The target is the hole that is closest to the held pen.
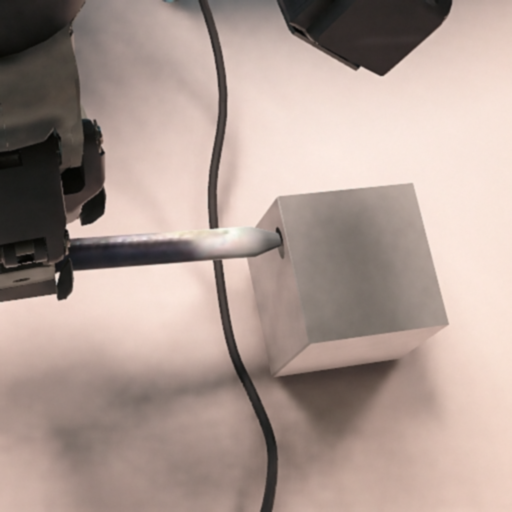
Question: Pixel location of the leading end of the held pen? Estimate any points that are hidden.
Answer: x=278, y=239

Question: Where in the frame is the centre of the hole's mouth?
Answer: x=280, y=243

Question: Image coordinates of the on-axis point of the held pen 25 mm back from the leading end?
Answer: x=212, y=244

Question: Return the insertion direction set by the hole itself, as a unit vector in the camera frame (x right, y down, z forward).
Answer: [0.95, -0.11, 0.31]

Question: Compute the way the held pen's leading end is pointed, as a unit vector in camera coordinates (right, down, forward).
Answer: [0.91, -0.07, 0.42]

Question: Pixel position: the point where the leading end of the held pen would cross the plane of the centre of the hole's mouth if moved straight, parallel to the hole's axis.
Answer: x=285, y=238

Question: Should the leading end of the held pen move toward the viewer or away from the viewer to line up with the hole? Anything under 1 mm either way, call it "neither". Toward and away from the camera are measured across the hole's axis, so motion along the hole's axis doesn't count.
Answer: away

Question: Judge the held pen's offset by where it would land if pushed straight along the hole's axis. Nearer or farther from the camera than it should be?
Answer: nearer

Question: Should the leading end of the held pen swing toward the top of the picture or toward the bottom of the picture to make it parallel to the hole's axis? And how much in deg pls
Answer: 1.7° up

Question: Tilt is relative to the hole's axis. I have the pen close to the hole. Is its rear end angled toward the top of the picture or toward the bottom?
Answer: Top

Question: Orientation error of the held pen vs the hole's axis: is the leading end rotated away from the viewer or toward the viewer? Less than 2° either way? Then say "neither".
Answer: away

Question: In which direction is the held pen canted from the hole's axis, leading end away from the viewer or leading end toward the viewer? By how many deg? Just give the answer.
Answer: 6.8° away

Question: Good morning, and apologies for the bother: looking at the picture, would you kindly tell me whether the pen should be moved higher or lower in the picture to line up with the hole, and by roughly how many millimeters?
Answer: Lower, by 1.2 mm

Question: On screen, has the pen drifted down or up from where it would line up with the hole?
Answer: Up
